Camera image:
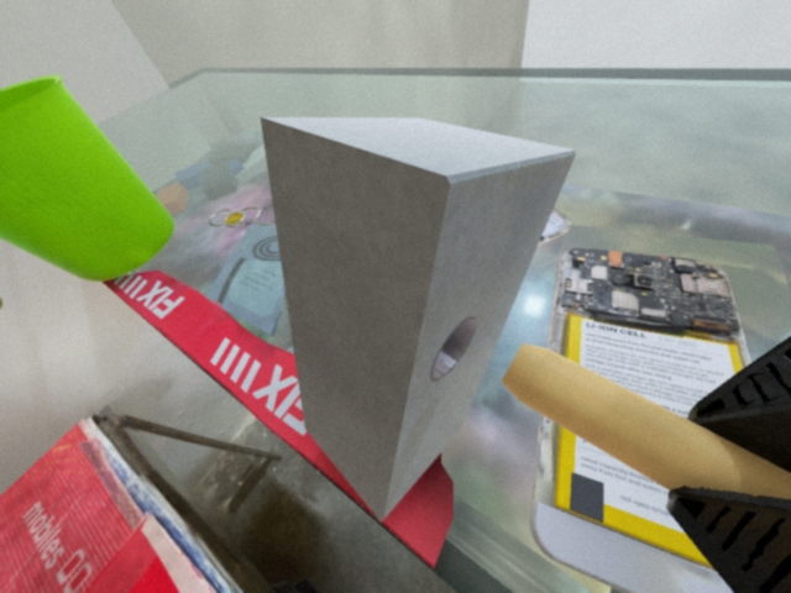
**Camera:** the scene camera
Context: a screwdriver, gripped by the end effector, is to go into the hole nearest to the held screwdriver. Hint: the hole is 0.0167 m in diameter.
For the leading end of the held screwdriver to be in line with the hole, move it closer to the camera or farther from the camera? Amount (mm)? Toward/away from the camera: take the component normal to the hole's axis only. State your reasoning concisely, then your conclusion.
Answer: Leading end at (511, 362), hole at (454, 349)
Gap along the axis ≈ 12.2 mm
Pushed straight in, it lands at (466, 333)
Its miss has a component of 1.0 px farther from the camera
Scale that way ≈ 1.18 px/mm
Offset = 1.0 / 1.18 = 0.8 mm
Final answer: 0.8 mm closer
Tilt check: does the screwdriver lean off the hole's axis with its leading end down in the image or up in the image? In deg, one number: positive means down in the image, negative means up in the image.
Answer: 4
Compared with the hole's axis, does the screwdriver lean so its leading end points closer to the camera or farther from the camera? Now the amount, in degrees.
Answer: 7 deg closer
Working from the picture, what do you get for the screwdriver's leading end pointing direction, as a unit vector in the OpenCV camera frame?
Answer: [-0.80, -0.44, 0.41]
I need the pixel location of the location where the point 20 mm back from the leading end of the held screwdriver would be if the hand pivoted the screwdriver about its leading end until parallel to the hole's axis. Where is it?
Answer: (608, 423)
